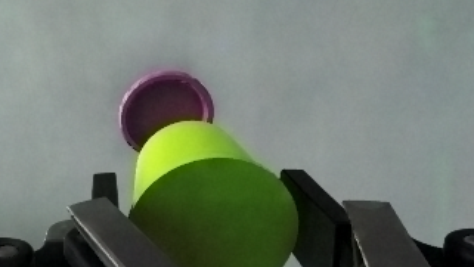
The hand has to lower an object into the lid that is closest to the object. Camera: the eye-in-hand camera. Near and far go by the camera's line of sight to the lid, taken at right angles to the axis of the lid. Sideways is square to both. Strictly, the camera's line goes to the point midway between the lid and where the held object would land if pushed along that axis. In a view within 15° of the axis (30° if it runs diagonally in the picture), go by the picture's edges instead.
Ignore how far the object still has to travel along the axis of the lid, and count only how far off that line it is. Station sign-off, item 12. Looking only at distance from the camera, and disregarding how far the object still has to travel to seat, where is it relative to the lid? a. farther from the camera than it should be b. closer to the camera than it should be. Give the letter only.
b
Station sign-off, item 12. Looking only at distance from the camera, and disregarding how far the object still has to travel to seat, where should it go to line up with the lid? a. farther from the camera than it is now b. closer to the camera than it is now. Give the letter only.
a
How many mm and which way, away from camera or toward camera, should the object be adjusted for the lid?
11.5 mm away from the camera.
